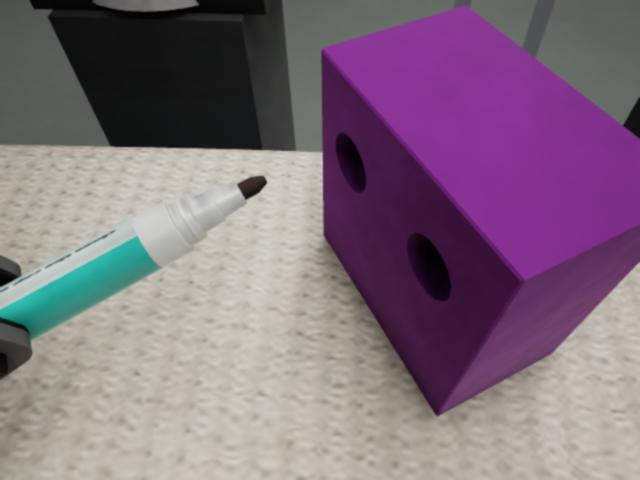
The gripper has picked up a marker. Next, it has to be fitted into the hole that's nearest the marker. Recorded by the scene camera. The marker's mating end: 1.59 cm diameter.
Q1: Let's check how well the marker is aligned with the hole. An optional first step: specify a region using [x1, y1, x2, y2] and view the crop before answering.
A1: [10, 0, 400, 390]
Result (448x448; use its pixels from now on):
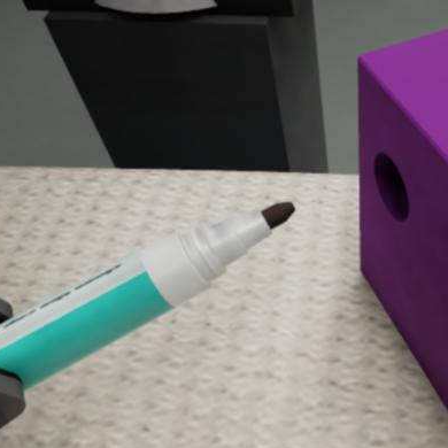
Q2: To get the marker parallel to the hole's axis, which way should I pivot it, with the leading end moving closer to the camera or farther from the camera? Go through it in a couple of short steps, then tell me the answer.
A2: If it were straight, the marker would be seen about 79° from end-on
It's seen about 87° from end-on
Its back end leans 87 - 79 = 8° farther from the camera, so its leading end points closer to the camera
Answer: farther
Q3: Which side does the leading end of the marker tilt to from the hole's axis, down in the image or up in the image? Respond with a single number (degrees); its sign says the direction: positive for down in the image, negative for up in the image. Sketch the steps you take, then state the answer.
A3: Leading end at x=293, y=205
50 mm back along its center line: x=106, y=307
If it were straight, that would be at x=83, y=281
The difference has a component of 32.5 px down in the image
At about 4.45 px/mm, that's 32.5 / 4.45 = 7.3 mm
Its back end leans asin(7.3 / 50) = 8° that way, so its leading end points up in the image
Answer: -8
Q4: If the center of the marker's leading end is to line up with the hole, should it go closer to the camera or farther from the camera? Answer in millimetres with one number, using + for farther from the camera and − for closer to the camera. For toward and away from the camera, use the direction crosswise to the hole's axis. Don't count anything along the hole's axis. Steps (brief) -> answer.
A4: Leading end at x=293, y=205, hole at x=390, y=187
Gap along the axis ≈ 26.2 mm
Pushed straight in, it lands at x=389, y=170
Its miss has a component of 4.0 px closer to the camera
Scale that way ≈ 1.42 px/mm
Offset = 4.0 / 1.42 = 2.8 mm
Answer: 2.8
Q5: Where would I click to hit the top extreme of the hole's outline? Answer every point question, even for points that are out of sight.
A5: x=378, y=152
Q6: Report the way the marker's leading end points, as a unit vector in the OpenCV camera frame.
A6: [0.87, -0.49, 0.09]
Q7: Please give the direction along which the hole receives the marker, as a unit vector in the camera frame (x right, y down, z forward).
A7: [0.90, -0.37, 0.25]
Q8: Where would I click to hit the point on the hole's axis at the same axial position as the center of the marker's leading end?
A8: x=297, y=222
